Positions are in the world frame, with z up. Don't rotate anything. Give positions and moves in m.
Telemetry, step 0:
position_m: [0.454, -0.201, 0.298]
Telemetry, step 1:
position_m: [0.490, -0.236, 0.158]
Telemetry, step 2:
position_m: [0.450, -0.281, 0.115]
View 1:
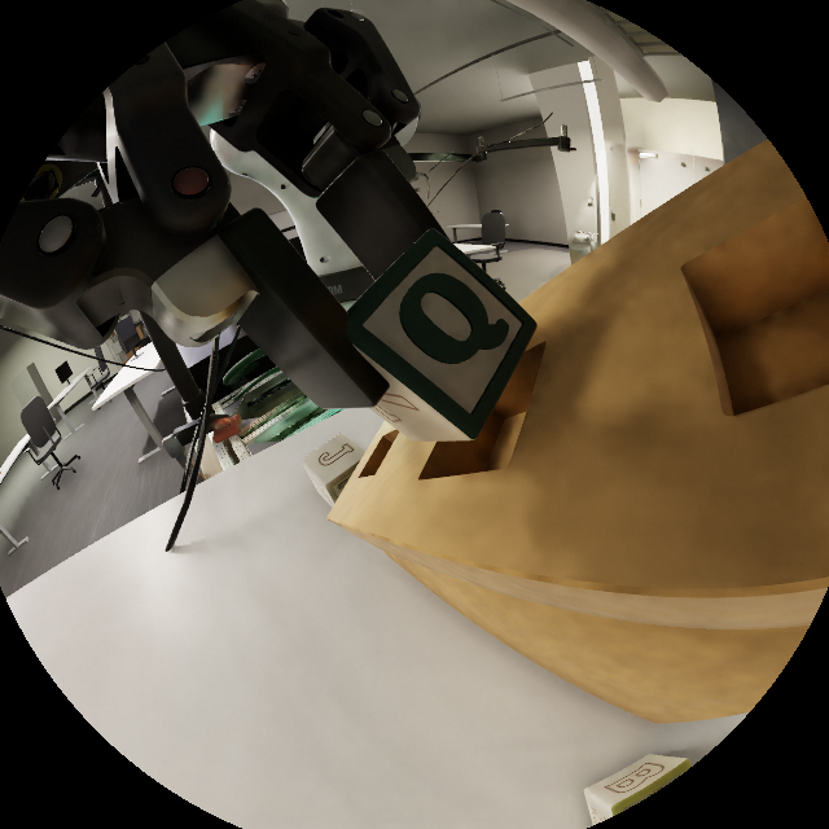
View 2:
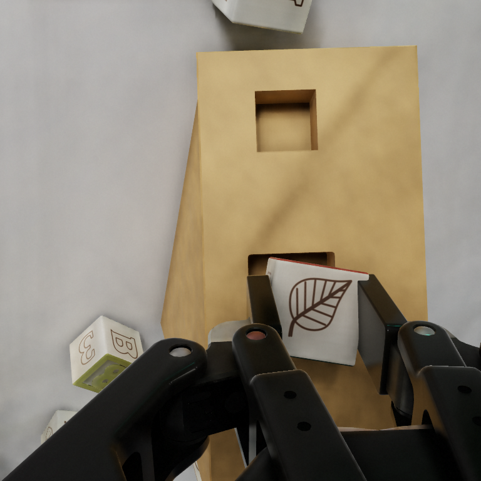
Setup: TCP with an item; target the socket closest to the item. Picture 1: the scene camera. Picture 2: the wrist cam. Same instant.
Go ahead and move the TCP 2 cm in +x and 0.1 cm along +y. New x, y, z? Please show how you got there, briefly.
Now at [0.450, -0.281, 0.115]
Move by [0.020, 0.001, 0.000]
x: 0.450 + 0.020 = 0.470
y: -0.281 + 0.001 = -0.280
z: 0.115 + 0.000 = 0.115
=> [0.470, -0.280, 0.115]
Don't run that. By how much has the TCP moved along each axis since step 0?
[-0.004, -0.080, -0.183]
